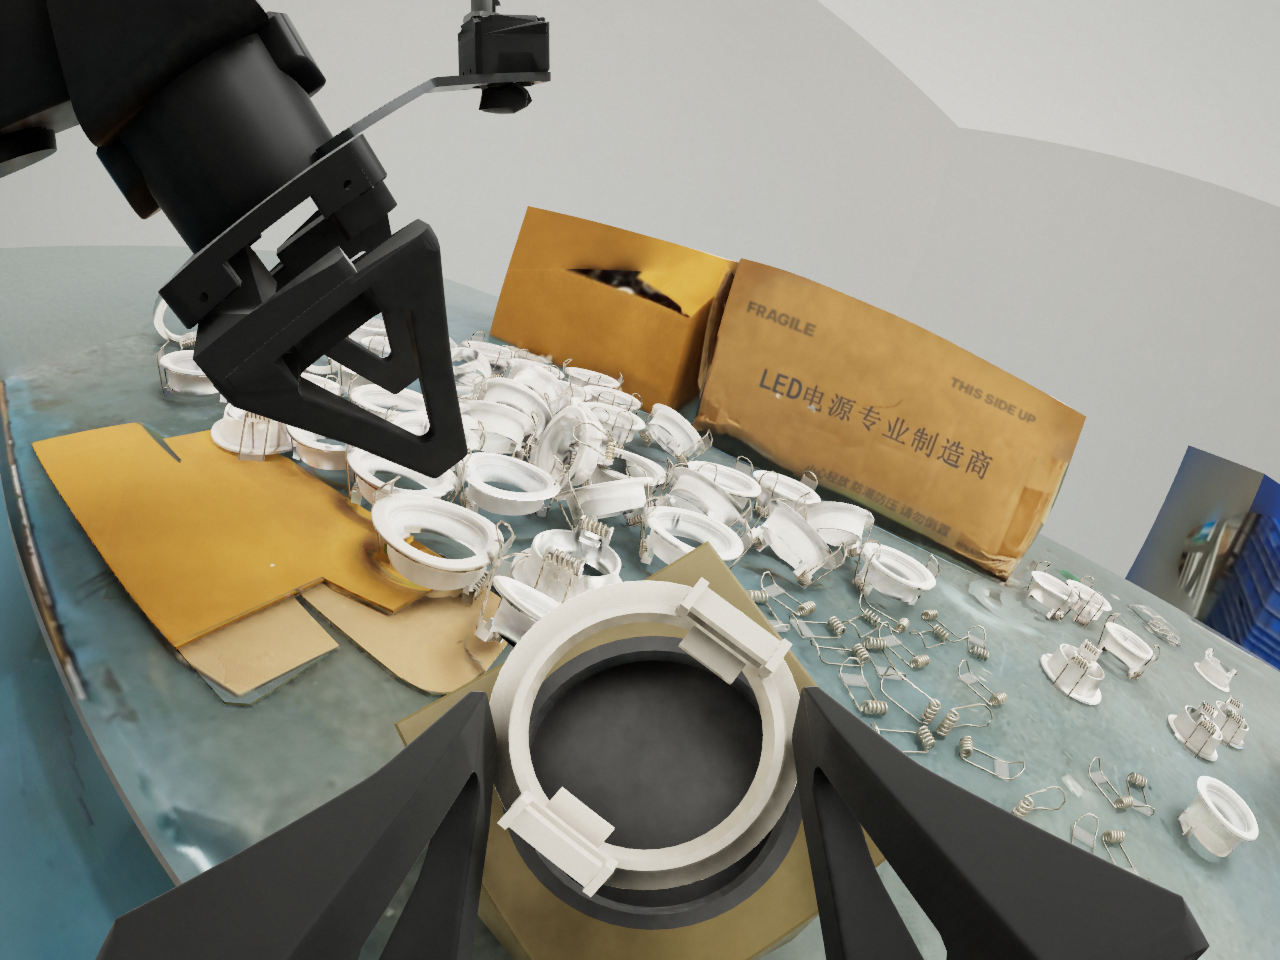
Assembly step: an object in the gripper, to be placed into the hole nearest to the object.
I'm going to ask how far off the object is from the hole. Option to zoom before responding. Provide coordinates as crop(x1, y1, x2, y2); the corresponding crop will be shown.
crop(380, 400, 940, 960)
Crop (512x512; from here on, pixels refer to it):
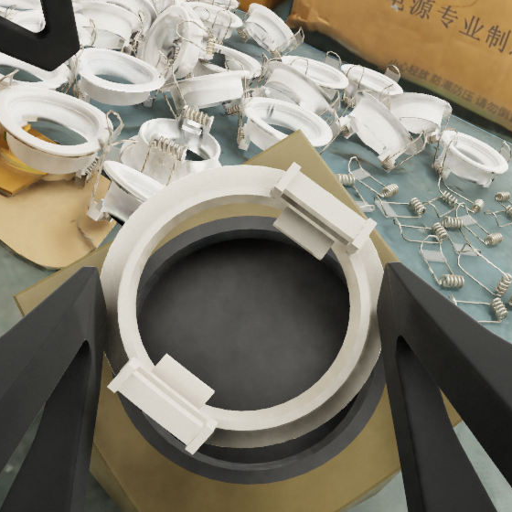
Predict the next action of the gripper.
Tilt the object's tail end 7° toward the top of the picture, pivoting on its leading end. Shift the object 1.7 mm to the right and 8.5 mm toward the bottom of the picture. Then push it straight in.
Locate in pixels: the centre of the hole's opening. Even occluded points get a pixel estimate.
[250, 349]
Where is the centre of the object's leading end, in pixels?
[242, 307]
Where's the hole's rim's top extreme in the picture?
[249, 228]
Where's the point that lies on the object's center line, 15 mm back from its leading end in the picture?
[244, 308]
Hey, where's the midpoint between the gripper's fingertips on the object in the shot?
[242, 291]
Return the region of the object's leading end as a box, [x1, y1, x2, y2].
[98, 166, 386, 445]
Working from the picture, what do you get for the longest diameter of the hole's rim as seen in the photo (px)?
252
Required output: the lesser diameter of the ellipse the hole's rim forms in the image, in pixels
240
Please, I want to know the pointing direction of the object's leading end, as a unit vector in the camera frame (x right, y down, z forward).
[-0.01, 0.39, 0.92]
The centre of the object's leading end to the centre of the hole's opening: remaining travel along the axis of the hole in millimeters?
Hard to tell from nearly end-on: about 19 to 34 mm. A look from the side would help.
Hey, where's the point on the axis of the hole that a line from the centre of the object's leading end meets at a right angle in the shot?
[251, 346]
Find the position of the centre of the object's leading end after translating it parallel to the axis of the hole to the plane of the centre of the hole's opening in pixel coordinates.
[243, 316]
